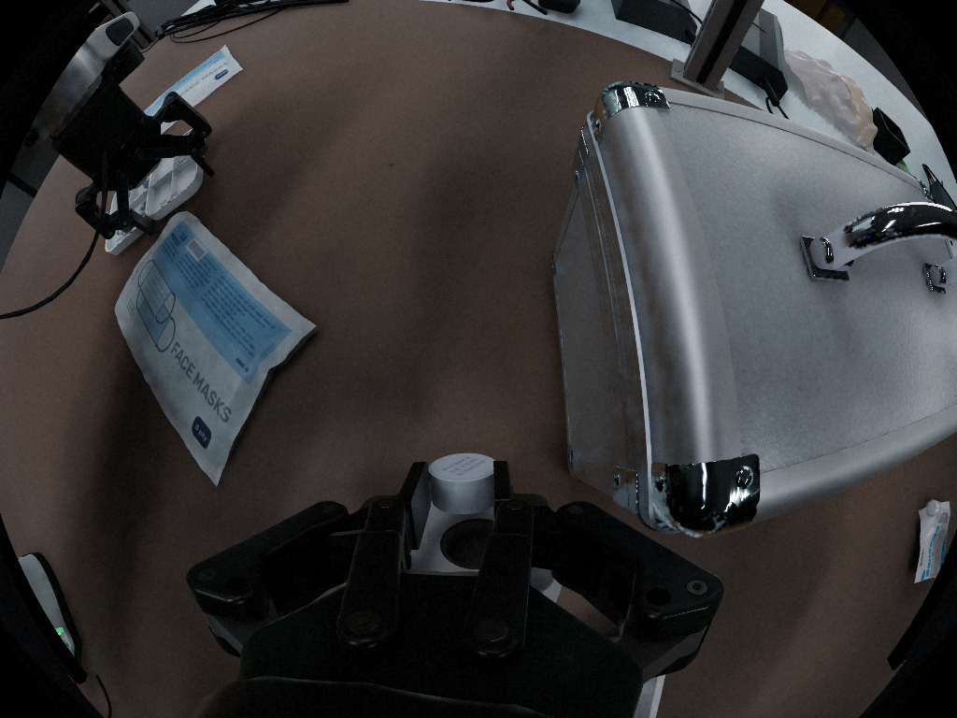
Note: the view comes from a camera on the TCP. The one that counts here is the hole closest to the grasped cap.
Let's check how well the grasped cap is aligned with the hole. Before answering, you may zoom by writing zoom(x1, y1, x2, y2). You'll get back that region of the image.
zoom(370, 410, 540, 580)
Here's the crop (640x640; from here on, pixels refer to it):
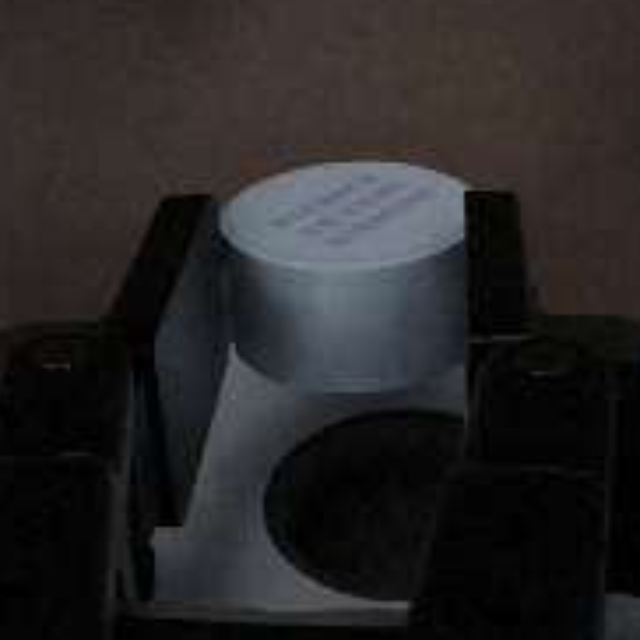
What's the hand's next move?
Swing the grasped cap's back end 9 degrees closer to the camera, pivoting on its leading end. Shift the grasped cap 4.3 mm right. Then guide it straight in.
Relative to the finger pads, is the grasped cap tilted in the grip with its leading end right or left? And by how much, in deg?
Right, 2 degrees
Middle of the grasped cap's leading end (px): [358, 328]
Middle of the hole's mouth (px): [403, 498]
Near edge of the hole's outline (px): [410, 590]
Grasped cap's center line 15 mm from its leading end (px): [351, 213]
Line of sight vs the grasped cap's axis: 62 degrees
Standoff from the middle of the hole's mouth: 29.5 mm
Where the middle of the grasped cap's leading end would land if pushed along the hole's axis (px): [371, 503]
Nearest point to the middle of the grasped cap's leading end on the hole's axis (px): [394, 323]
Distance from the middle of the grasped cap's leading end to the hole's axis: 4.3 mm
